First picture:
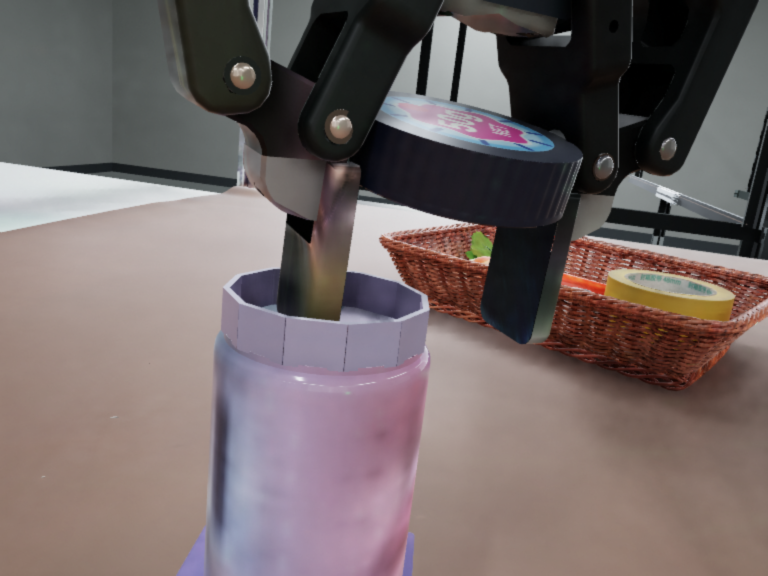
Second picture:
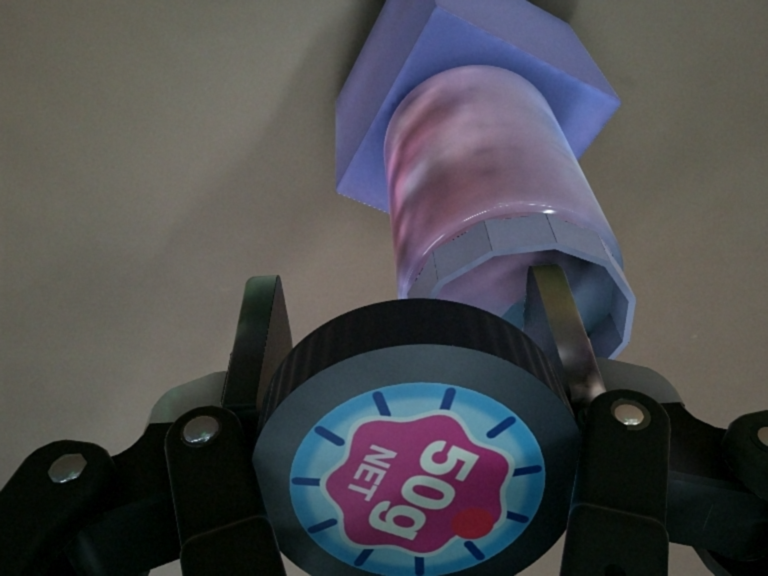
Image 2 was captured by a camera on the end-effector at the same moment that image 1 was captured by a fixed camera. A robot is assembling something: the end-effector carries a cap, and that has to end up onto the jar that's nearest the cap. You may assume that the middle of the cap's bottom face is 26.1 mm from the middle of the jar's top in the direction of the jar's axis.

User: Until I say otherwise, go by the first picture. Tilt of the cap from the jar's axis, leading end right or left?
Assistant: left
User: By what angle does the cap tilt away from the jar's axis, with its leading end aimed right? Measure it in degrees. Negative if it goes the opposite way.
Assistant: -7
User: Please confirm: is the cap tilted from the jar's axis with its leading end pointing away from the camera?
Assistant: yes
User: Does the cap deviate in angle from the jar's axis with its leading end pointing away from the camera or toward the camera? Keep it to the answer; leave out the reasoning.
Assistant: away
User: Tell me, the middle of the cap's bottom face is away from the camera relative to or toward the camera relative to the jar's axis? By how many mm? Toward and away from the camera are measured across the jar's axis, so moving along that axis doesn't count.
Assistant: away, 6.8 mm
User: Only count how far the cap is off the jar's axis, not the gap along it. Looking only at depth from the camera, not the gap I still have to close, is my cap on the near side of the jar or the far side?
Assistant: It's on the far side.
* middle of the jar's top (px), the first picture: [329, 291]
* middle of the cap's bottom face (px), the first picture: [447, 182]
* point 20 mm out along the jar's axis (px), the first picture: [337, 201]
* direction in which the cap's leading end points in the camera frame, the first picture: [-0.21, 0.88, 0.43]
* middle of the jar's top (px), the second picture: [521, 334]
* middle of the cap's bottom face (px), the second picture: [413, 431]
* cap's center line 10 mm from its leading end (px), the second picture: [417, 471]
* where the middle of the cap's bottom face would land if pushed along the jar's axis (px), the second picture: [402, 326]
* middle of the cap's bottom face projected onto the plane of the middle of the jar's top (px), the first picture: [433, 294]
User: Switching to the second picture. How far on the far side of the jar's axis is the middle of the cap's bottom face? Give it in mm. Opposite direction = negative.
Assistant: -8.3
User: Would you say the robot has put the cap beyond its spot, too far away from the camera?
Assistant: No
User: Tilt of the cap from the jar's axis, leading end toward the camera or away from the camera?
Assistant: away
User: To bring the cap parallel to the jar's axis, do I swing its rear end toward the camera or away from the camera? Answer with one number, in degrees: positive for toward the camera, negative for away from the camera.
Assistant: -13
